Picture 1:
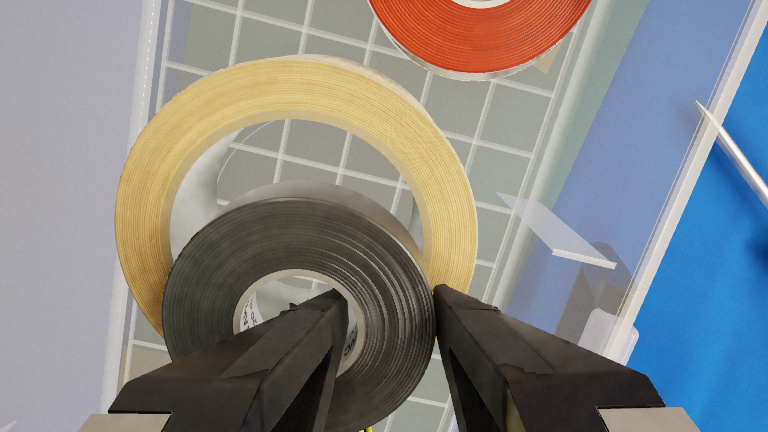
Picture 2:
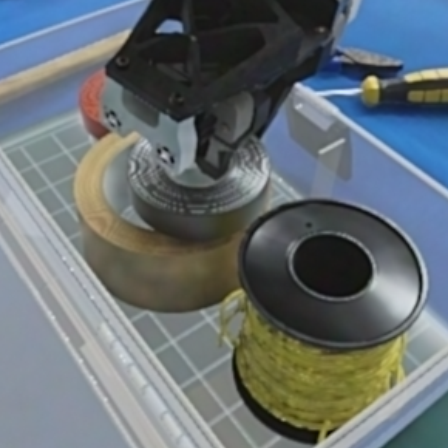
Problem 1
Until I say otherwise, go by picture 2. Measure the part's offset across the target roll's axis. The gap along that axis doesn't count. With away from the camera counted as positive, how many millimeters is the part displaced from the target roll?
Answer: -9.3 mm
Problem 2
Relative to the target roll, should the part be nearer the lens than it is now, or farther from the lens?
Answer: Farther
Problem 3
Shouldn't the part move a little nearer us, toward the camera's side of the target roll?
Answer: No
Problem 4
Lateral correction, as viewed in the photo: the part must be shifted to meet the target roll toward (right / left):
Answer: Left
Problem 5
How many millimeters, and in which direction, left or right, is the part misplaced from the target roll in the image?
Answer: 14.4 mm, right
